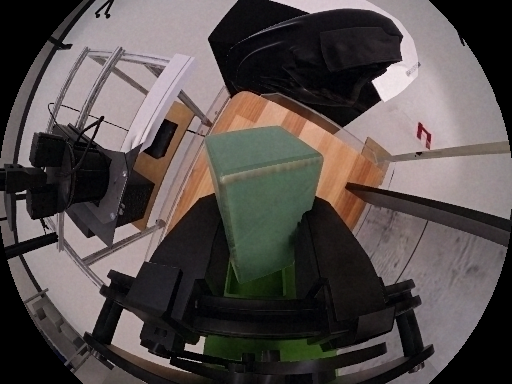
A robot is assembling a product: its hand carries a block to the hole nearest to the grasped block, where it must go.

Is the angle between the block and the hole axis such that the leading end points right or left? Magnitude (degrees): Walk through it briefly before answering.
Leading end at (257, 253)
50 mm back along its center line: (257, 173)
If it were straight, that would be at (260, 169)
The difference has a component of 3.0 px left
At about 2.94 px/mm, that's 3.0 / 2.94 = 1.0 mm
Its tail end leans asin(1.0 / 50) = 1° that way, so its leading end points right
So: right, 1 degree

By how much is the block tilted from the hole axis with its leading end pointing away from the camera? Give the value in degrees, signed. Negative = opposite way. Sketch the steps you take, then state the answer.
If it were straight, the block would be seen about 34° from end-on
It's seen about 31° from end-on
Its tail end leans 34 - 31 = 3° toward the camera, so its leading end points away from the camera
So: 3

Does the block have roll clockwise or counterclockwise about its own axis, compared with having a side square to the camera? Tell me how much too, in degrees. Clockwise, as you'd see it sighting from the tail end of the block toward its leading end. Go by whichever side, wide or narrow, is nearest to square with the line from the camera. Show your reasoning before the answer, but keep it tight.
Across its leading end, its midline runs from (230, 261) to (282, 244)
Square to the camera, that would run from (229, 252) to (285, 252)
So it's rolled about 21° counterclockwise
So: counterclockwise, 21 degrees

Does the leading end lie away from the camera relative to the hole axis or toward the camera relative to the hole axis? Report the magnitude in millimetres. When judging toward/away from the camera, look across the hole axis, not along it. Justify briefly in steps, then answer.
Leading end at (257, 253), hole at (257, 270)
Gap along the axis ≈ 19.4 mm
Pushed straight in, it lands at (256, 270)
Its miss has a component of 0.3 px away from the camera
Scale that way ≈ 1.38 px/mm
Offset = 0.3 / 1.38 = 0.2 mm
So: away, 0.2 mm

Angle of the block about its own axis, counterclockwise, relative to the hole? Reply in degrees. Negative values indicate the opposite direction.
23

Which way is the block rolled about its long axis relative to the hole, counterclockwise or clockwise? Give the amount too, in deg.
counterclockwise, 23 degrees

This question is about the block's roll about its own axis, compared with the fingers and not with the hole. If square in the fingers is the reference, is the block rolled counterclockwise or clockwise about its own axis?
counterclockwise

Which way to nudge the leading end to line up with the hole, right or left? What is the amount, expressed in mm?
right, 0.2 mm
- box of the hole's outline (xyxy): [225, 247, 286, 295]
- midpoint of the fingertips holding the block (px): (263, 212)
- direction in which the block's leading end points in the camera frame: [0.01, 0.78, 0.63]
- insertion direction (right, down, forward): [-0.01, 0.80, 0.59]
